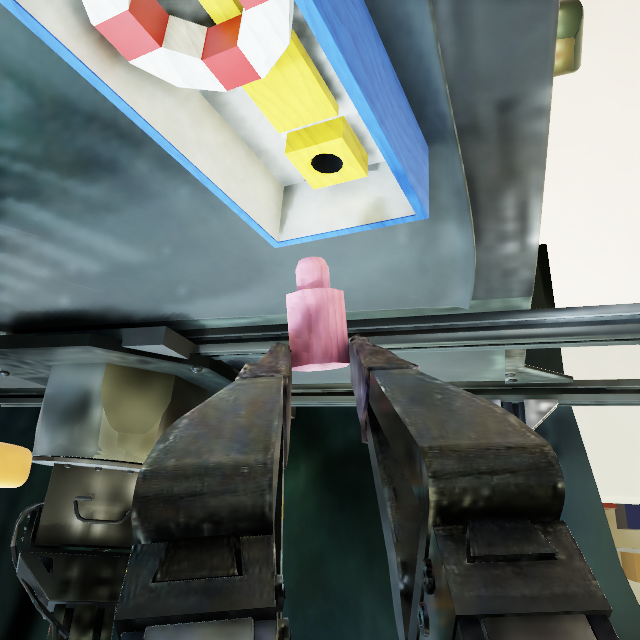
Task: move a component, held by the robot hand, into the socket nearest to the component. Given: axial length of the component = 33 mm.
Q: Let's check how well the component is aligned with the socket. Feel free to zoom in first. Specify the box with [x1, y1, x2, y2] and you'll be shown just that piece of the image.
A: [160, 50, 480, 370]
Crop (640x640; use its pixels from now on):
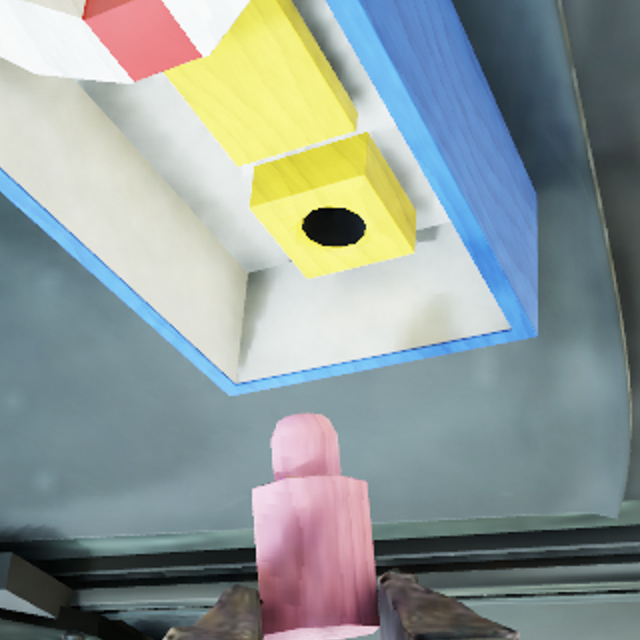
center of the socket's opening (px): (333, 231)
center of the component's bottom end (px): (302, 421)
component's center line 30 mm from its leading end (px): (318, 614)
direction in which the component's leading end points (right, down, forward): [-0.08, -0.98, 0.21]
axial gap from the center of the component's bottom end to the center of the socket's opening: 42 mm
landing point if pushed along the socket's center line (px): (320, 200)
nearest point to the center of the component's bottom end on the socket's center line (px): (317, 445)
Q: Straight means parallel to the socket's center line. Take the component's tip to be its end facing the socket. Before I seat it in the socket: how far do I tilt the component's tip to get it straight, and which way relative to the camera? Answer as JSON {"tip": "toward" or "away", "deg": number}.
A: {"tip": "away", "deg": 9}
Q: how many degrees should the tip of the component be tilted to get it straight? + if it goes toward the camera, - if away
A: -9°
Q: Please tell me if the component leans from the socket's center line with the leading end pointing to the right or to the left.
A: left
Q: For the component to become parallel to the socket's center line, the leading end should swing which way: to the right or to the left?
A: right
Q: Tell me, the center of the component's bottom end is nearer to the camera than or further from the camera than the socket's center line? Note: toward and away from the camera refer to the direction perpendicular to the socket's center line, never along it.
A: nearer
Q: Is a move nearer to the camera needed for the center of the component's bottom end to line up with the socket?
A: no
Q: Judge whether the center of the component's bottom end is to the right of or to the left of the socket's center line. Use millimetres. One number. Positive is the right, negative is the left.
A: -3
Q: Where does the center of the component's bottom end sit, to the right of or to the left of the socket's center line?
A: left
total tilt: 13°
